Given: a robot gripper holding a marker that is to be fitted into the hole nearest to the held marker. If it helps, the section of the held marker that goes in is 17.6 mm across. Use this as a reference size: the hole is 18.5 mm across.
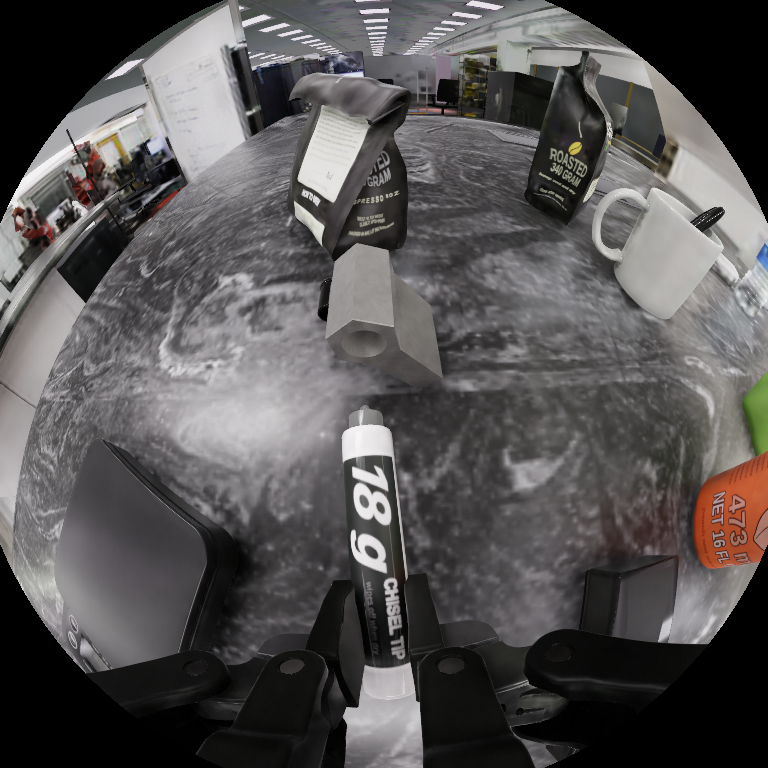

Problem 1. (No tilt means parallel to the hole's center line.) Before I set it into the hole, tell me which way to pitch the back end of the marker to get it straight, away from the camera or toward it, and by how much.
Away from the camera by 2°
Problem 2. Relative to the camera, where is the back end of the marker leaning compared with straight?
Toward the camera
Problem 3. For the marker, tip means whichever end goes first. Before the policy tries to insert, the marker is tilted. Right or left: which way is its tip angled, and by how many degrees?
Left, 3 degrees
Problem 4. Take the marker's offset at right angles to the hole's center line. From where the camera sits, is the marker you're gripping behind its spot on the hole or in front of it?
Behind
